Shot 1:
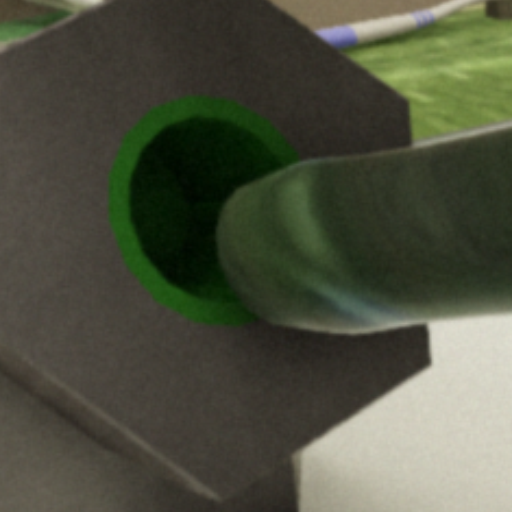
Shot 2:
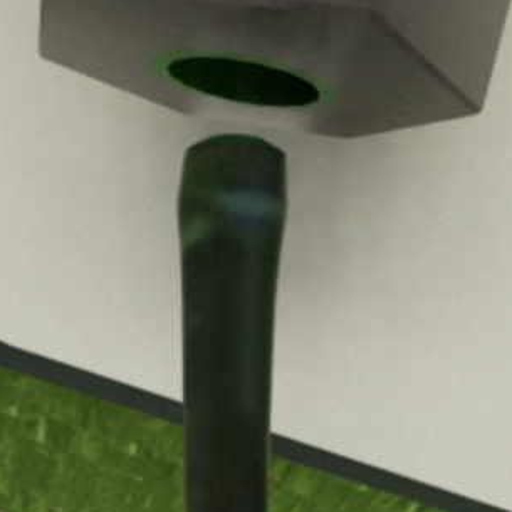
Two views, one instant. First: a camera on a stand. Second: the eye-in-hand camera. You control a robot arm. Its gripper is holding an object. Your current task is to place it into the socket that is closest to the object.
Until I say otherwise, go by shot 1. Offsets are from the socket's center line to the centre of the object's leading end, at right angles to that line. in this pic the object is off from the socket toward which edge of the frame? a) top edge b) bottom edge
b

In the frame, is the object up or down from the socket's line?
It's down from the line in the frame.

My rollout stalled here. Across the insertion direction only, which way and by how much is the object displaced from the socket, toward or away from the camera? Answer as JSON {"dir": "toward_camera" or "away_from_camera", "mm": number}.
{"dir": "away_from_camera", "mm": 1}

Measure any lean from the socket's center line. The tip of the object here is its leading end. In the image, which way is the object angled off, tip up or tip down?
Tip down

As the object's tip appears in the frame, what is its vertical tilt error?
Tip tilted down

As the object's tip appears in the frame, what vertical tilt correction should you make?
Tip tilted up

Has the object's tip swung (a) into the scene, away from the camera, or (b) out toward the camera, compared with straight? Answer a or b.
b

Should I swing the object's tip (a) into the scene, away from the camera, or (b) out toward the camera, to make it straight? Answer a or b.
a

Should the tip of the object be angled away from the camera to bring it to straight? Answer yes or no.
yes
